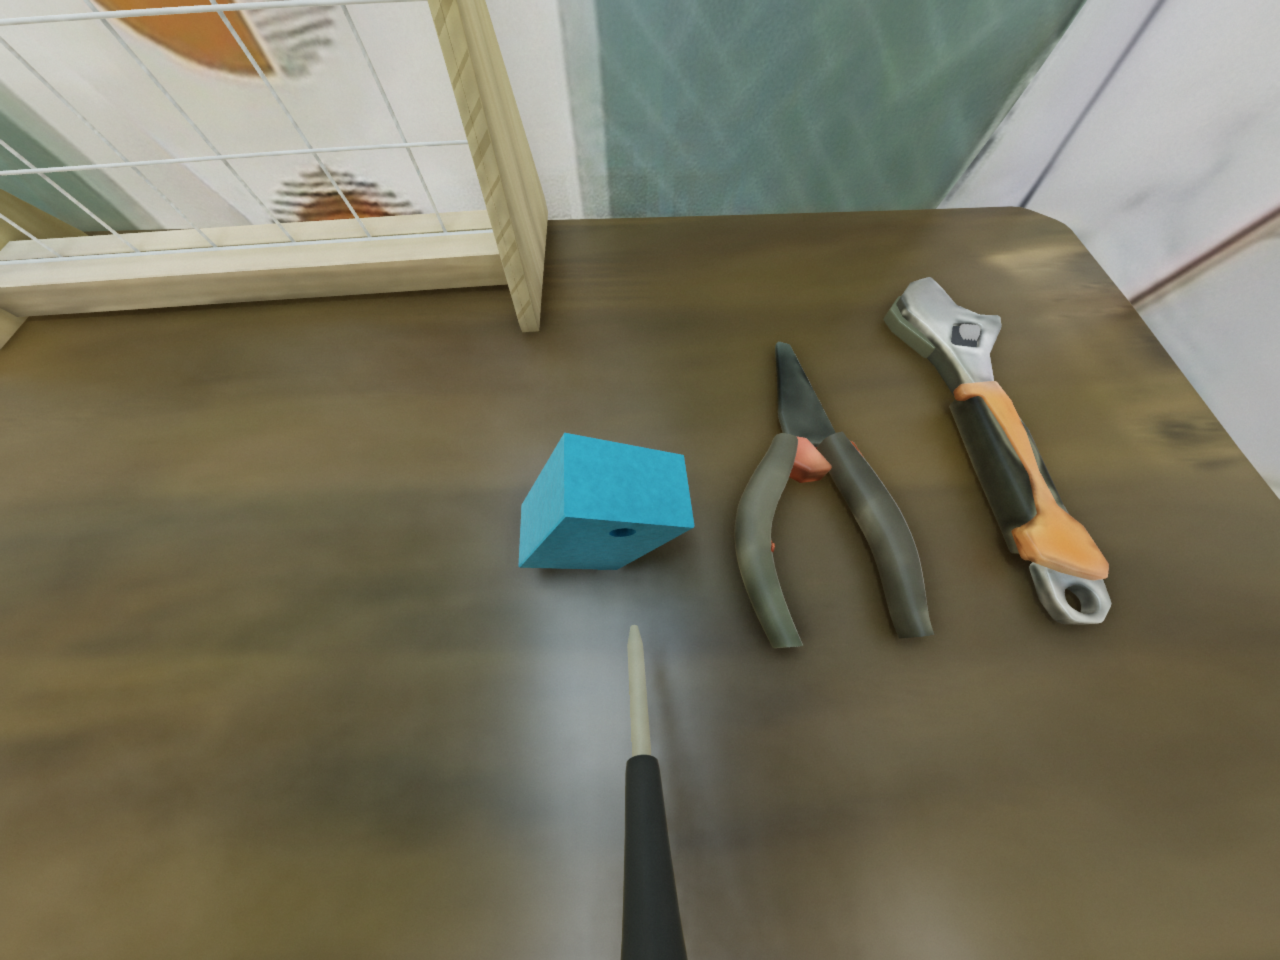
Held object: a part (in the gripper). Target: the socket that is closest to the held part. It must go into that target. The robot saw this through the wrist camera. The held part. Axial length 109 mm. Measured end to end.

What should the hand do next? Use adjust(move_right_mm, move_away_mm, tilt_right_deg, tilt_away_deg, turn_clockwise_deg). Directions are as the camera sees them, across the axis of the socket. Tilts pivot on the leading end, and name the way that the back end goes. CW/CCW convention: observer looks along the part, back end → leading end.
adjust(-1.6, -3.8, 1, 26, 0)
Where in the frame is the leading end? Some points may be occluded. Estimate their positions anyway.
(634, 626)
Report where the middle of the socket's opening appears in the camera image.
(622, 532)
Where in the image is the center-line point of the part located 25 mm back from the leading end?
(639, 715)
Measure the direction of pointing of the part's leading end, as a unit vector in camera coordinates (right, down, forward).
[-0.07, -0.63, 0.77]
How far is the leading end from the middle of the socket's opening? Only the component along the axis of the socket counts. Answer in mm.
29.4 mm
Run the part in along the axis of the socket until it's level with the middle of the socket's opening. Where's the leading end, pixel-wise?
(627, 535)
